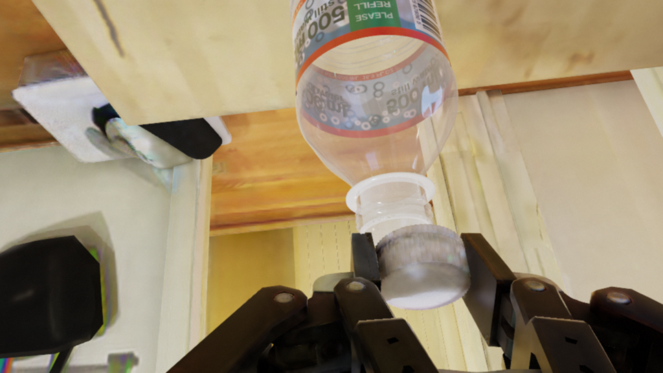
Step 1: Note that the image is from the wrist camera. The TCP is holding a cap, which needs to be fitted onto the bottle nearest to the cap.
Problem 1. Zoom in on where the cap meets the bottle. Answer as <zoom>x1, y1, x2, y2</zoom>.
<zoom>330, 150, 520, 340</zoom>
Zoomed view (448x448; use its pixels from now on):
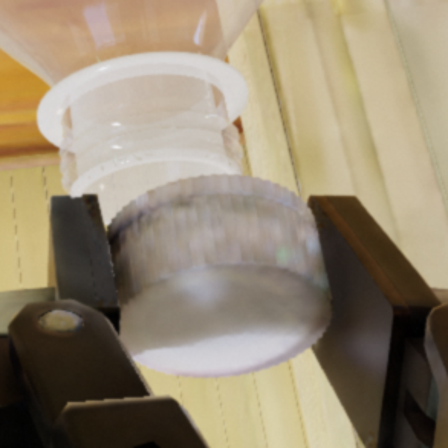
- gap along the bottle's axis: 7 mm
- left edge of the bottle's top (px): [70, 207]
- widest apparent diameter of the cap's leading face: 214 px
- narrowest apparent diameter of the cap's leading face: 121 px
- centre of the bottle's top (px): [155, 194]
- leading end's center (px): [207, 237]
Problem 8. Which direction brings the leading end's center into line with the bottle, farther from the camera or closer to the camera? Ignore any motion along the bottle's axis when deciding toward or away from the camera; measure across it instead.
closer
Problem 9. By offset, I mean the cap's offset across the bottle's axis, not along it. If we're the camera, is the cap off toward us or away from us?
away from us
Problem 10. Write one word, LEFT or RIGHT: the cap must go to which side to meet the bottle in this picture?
LEFT
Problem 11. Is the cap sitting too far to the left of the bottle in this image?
No
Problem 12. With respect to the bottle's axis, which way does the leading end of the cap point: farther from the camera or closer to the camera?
farther
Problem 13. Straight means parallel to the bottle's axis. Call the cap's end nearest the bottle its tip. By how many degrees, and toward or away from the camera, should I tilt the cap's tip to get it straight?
15 degrees, toward the camera.
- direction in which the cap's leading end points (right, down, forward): [-0.01, -0.73, 0.69]
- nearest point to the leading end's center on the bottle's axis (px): [162, 238]
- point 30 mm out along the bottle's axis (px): [187, 400]
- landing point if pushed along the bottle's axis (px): [199, 193]
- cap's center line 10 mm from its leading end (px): [217, 297]
